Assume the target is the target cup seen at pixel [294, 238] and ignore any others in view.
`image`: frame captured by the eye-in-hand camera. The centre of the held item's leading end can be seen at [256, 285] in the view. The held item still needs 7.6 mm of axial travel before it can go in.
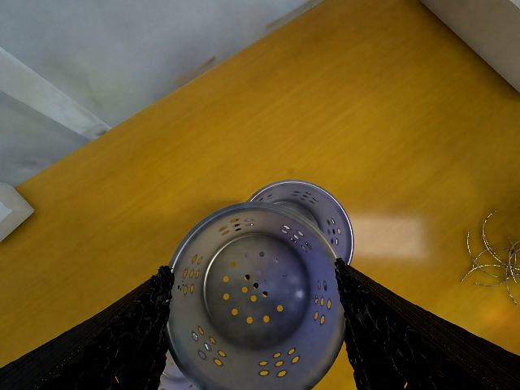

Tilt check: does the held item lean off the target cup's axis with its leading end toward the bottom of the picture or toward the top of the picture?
down
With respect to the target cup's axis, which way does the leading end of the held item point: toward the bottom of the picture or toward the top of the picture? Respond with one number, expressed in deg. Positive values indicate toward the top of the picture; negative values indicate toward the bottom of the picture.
-10
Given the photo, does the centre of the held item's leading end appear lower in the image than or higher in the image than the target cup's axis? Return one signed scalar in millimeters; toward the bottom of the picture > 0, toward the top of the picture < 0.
+25.5
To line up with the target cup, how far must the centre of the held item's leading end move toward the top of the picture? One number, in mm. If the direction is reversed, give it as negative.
+25.5
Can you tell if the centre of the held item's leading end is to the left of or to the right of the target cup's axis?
left
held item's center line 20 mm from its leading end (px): [255, 287]
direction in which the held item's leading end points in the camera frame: [-0.01, 0.34, 0.94]
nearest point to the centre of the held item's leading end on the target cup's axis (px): [296, 238]
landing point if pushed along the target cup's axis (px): [256, 282]
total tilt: 10°
